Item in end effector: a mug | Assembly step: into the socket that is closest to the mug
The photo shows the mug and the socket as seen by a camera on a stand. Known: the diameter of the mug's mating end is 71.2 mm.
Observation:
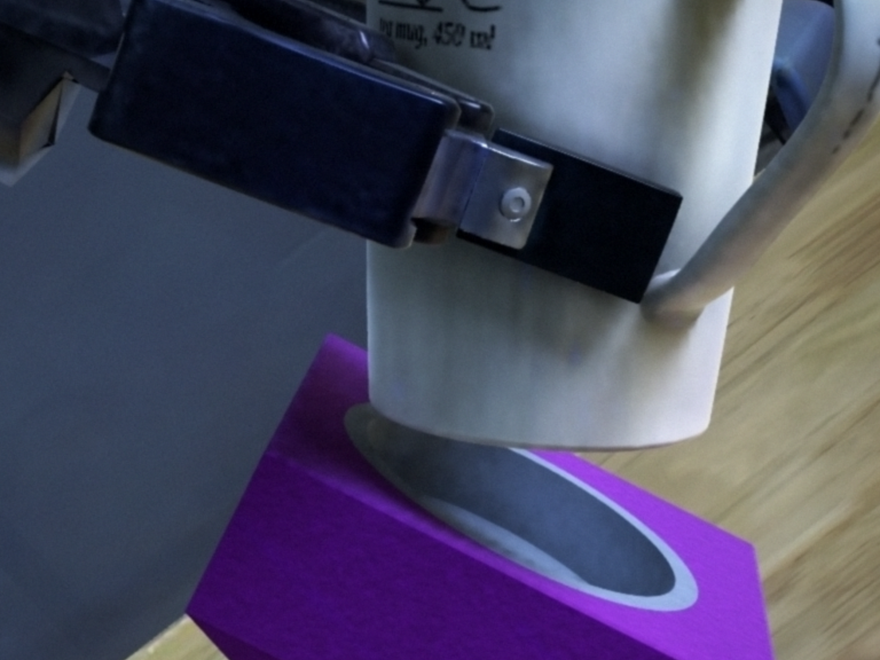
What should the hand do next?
Tilt the mug's rear end 23° to the right, pivoting on its leading end. Move the mug 6 mm to the right and 20 mm further from the camera. Then push it straight in.

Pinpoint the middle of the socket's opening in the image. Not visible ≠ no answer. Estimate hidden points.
(521, 502)

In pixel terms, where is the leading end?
(537, 414)

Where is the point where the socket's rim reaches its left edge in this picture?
(369, 421)

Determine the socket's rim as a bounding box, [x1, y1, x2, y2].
[368, 414, 675, 596]

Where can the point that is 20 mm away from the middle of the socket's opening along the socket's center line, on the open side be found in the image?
(565, 421)

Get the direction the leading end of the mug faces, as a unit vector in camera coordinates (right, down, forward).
[-0.06, 0.97, 0.22]

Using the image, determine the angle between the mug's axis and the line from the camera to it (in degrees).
78

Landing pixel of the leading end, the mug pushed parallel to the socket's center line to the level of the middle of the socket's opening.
(485, 512)
